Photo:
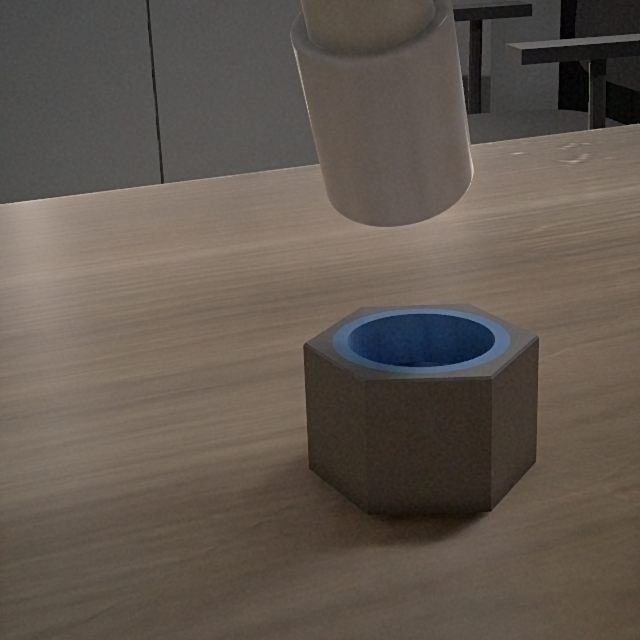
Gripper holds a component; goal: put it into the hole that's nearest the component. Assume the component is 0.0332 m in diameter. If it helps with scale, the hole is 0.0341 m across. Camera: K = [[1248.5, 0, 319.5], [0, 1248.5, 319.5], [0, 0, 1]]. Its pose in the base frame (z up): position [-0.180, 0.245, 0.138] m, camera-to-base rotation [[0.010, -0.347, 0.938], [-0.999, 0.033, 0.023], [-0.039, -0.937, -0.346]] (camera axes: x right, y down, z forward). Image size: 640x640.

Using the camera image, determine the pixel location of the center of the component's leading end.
(400, 183)
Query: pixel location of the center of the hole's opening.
(420, 338)
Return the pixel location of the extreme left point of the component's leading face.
(327, 192)
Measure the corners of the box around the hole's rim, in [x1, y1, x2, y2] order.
[347, 313, 494, 366]
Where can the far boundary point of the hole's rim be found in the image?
(420, 313)
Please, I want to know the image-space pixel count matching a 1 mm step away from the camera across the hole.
1.6
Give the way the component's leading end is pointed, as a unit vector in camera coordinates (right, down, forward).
[0.19, 0.72, 0.66]
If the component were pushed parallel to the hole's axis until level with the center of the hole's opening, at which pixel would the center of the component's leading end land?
(402, 333)
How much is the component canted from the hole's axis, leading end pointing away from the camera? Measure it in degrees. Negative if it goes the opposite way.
23
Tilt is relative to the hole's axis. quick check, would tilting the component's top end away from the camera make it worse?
no
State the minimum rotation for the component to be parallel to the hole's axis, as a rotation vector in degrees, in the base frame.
[9, 22, 0]
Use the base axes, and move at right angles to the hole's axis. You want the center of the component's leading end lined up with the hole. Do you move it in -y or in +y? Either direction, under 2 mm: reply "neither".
-y
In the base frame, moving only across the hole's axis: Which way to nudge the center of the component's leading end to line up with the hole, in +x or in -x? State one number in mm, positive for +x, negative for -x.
-3.8
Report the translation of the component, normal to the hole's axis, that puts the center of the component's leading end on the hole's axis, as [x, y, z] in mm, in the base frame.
[-3.8, -4.0, 0.0]
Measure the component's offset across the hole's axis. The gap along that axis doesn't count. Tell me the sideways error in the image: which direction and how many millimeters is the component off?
Left, 4.2 mm
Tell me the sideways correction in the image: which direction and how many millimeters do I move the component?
Right, 4.2 mm
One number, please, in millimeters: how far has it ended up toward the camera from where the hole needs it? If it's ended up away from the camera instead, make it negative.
-3.6 mm
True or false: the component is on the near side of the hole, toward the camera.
False
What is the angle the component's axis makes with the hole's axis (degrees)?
24
